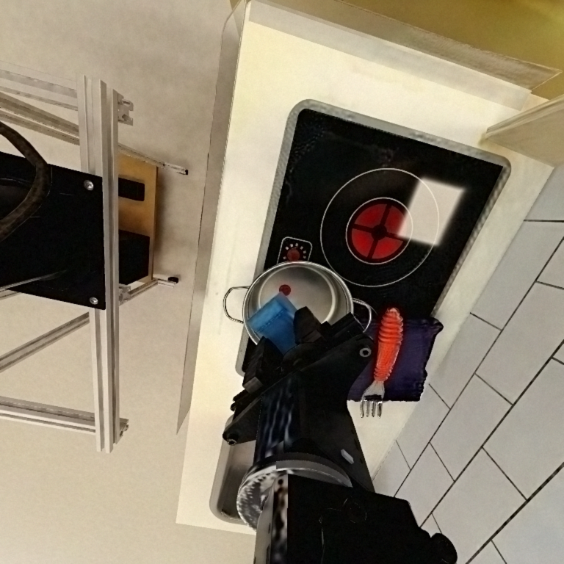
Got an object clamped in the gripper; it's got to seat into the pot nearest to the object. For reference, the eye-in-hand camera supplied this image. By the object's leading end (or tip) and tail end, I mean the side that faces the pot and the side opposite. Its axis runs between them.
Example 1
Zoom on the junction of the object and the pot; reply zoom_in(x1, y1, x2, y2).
zoom_in(210, 240, 400, 430)
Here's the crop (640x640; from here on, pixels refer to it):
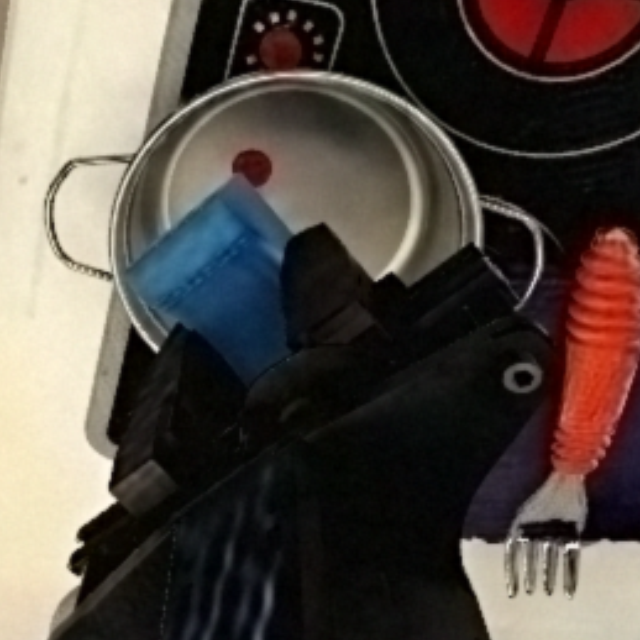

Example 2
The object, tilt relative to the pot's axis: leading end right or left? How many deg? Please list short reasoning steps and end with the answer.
Leading end at (276, 298)
20 mm back along its center line: (265, 330)
If it were straight, that would be at (279, 345)
The difference has a component of 11.9 px left
At about 4.43 px/mm, that's 11.9 / 4.43 = 2.7 mm
Its tail end leans asin(2.7 / 20) = 8° that way, so its leading end points right
Final answer: 8 deg right

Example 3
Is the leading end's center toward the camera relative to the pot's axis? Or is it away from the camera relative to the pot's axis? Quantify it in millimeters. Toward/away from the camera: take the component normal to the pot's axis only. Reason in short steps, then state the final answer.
Leading end at (276, 298), pot at (295, 252)
Gap along the axis ≈ 12.4 mm
Pushed straight in, it lands at (274, 274)
Its miss has a component of 19.7 px away from the camera
Scale that way ≈ 3.34 px/mm
Offset = 19.7 / 3.34 = 5.9 mm
Final answer: 5.9 mm away

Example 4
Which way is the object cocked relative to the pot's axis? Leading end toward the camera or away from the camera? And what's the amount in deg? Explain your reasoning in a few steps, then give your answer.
Leading end at (276, 298)
20 mm back along its center line: (265, 330)
If it were straight, that would be at (279, 345)
The difference has a component of 14.6 px toward the camera
At about 3.83 px/mm, that's 14.6 / 3.83 = 3.8 mm
Its tail end leans asin(3.8 / 20) = 11° that way, so its leading end points away from the camera
Final answer: 11 deg away

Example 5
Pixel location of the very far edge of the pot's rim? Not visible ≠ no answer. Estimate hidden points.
(309, 401)

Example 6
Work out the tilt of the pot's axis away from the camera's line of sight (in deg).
27

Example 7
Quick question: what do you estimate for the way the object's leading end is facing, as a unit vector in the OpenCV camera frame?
[0.16, -0.14, 0.98]

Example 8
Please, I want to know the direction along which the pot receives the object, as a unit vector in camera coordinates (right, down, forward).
[0.01, -0.31, 0.95]

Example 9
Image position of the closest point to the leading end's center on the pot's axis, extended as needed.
(298, 275)

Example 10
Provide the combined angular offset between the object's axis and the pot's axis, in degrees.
13
